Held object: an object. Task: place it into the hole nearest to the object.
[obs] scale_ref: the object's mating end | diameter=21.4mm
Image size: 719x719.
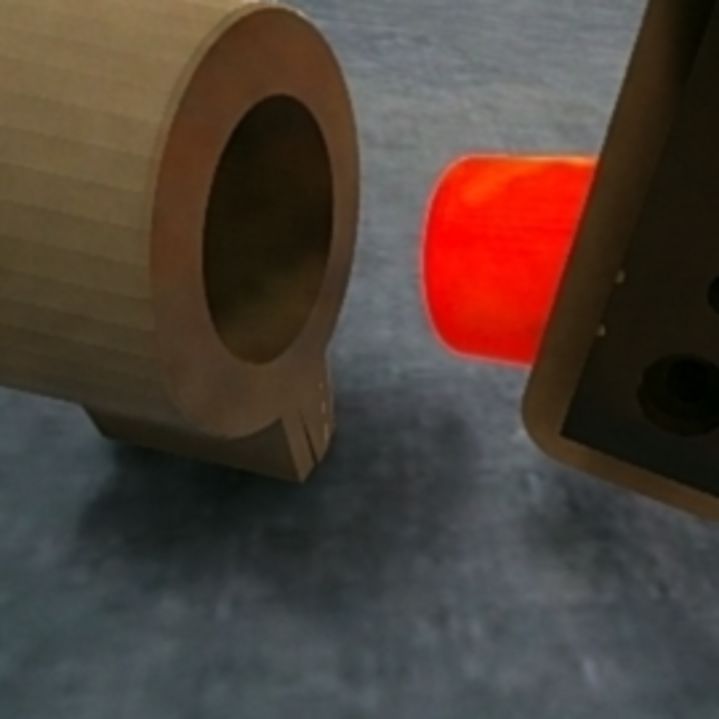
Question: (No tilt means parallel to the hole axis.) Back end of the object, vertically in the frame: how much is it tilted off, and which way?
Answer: 7°, up
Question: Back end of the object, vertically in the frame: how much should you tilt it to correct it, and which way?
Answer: 7°, down
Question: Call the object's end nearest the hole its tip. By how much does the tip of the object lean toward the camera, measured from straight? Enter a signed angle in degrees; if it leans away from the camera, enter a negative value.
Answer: -4°
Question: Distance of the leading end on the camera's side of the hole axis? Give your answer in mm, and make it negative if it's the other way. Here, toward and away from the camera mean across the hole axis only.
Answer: -2.7
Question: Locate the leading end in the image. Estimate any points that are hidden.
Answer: [451, 256]
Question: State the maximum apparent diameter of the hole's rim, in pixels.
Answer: 272 px
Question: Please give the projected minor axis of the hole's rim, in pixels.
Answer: 128 px
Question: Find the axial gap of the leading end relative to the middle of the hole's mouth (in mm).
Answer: 16.6 mm
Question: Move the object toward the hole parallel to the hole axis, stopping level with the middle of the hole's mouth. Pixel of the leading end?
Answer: [291, 221]
